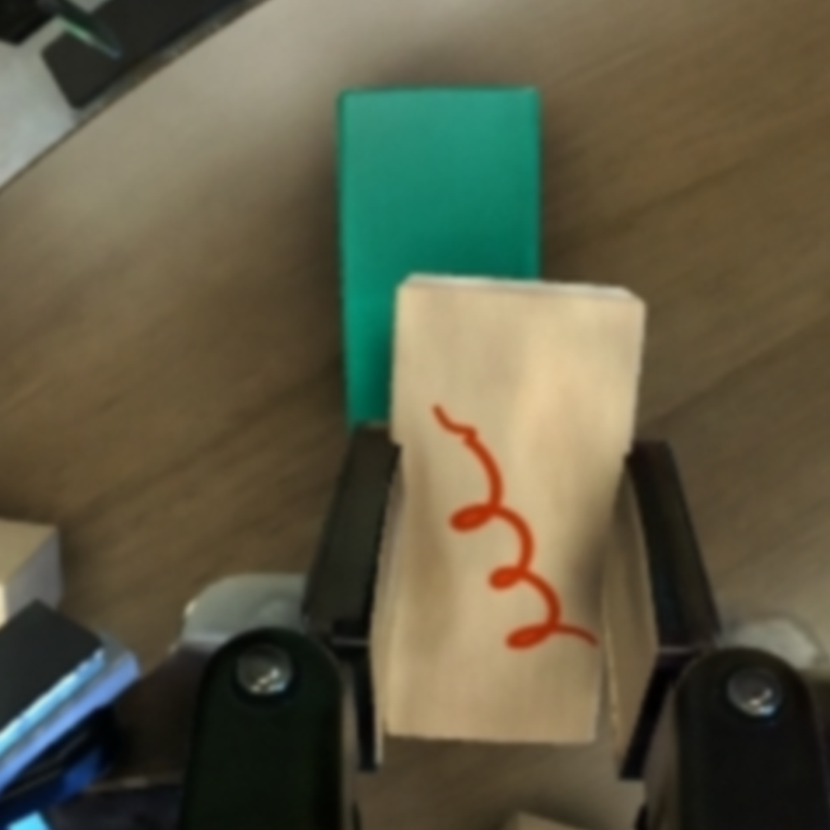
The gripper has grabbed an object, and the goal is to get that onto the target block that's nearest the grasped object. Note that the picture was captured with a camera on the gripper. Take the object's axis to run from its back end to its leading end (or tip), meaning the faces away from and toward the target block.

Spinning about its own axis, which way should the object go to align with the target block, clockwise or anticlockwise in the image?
It should go anticlockwise.

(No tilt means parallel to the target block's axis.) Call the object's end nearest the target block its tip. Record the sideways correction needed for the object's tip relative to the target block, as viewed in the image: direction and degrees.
Left, 5°

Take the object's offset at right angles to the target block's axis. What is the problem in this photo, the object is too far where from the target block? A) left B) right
B

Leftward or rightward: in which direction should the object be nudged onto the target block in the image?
Leftward

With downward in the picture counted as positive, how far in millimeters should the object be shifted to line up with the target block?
-27.8 mm

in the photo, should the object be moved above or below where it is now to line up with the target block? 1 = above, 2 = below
1

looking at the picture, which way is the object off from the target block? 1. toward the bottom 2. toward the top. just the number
1
